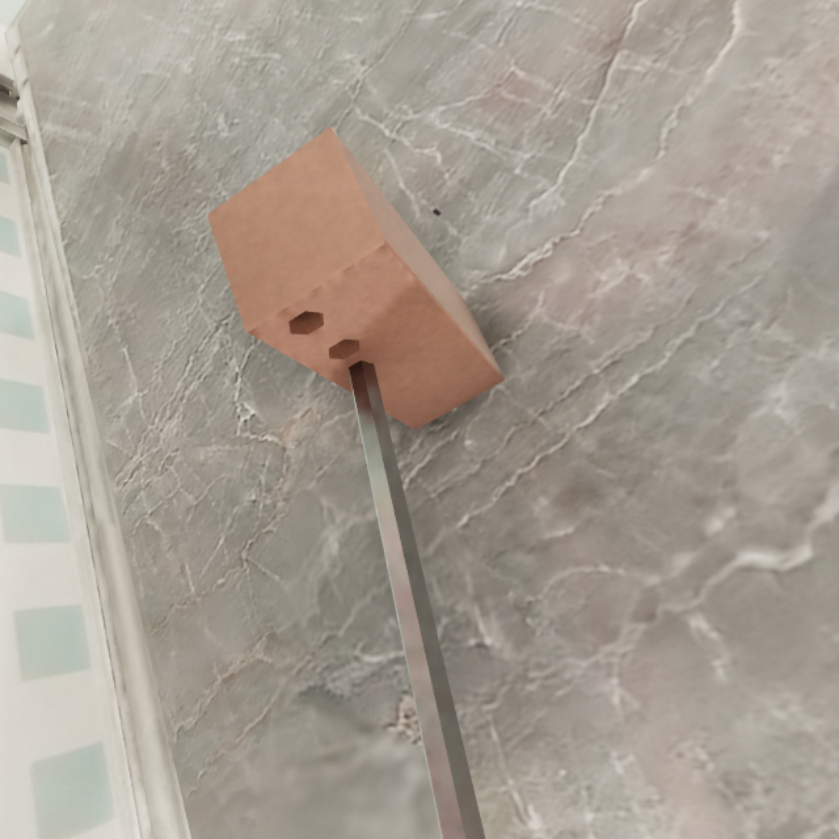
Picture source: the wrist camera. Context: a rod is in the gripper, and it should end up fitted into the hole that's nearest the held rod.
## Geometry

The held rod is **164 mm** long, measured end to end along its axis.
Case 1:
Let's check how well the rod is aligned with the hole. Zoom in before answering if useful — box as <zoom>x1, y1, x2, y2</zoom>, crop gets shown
<zoom>310, 290, 490, 470</zoom>
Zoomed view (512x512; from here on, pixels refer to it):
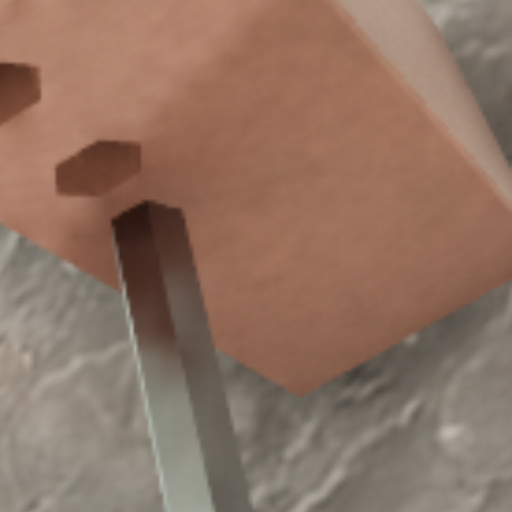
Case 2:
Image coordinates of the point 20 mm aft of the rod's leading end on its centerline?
[203, 482]
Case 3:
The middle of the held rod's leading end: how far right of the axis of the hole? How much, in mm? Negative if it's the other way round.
1.4
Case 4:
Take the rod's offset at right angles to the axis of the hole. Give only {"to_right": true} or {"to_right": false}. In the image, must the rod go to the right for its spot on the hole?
{"to_right": false}
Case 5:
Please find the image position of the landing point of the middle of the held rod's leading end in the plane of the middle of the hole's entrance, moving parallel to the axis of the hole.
[131, 189]
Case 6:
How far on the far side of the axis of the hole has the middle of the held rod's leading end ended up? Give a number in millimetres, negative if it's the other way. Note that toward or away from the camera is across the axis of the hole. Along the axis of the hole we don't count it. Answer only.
3.9
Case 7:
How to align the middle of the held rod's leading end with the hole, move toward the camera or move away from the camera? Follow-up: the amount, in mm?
toward, 3.9 mm
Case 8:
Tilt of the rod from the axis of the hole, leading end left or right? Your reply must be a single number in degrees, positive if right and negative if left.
7
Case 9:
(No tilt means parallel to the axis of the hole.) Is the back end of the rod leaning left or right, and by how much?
Left, 7°
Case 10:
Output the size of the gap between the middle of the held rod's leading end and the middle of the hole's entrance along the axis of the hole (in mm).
3.0 mm
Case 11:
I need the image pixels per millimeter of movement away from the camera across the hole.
8.4
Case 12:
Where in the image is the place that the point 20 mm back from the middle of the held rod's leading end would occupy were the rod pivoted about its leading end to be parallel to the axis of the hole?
[261, 505]
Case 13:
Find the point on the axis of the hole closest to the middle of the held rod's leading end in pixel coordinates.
[114, 208]
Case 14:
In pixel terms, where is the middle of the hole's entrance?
[98, 169]
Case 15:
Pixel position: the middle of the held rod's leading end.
[147, 228]
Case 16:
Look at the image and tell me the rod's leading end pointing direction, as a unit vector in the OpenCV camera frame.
[-0.21, -0.76, 0.61]
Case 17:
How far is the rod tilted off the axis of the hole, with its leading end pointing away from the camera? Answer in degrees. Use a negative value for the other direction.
15
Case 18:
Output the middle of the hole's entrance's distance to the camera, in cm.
11.1 cm
